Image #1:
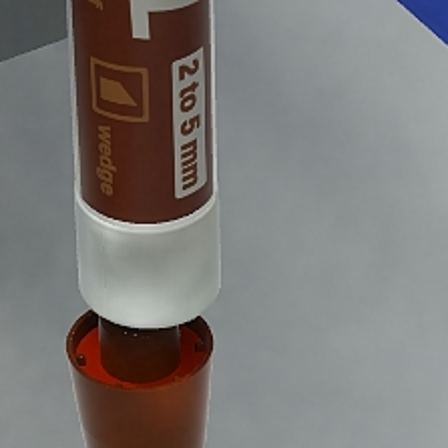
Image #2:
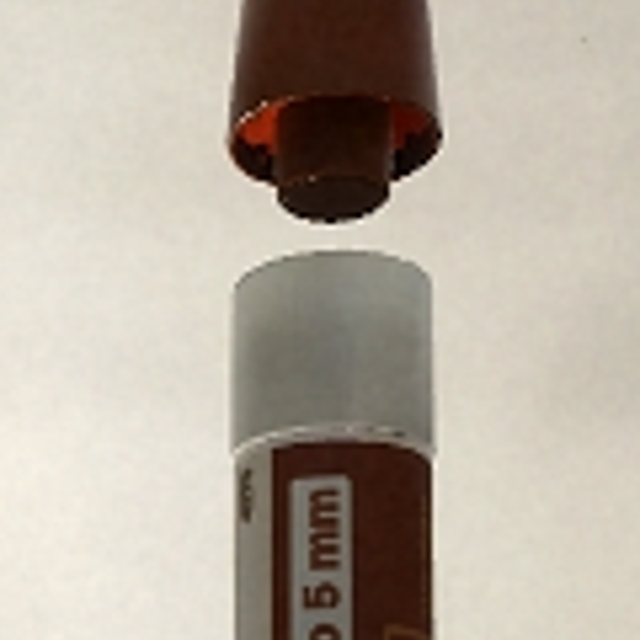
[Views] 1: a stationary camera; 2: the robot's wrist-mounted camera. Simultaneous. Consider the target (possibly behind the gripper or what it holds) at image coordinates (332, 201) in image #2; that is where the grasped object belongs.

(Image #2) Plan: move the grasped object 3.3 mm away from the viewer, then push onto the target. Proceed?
Not yet. That move goes the wrong way. Move the grasped object 3.3 mm toward the viewer. Then slide it straight on.

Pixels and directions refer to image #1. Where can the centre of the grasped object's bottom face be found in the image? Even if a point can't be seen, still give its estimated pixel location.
(150, 284)

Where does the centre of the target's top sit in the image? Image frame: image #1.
(138, 311)

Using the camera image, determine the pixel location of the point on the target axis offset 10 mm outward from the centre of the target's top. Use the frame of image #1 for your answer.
(134, 250)

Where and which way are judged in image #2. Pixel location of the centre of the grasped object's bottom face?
(331, 289)

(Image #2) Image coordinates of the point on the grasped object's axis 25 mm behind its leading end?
(332, 561)

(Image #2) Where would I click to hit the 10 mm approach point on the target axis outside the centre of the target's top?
(332, 308)

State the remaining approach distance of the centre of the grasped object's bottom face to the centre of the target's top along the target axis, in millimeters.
6.8 mm

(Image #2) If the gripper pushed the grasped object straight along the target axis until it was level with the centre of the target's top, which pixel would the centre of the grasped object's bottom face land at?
(331, 218)

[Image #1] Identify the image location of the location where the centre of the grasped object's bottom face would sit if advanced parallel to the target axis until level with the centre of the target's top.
(152, 324)
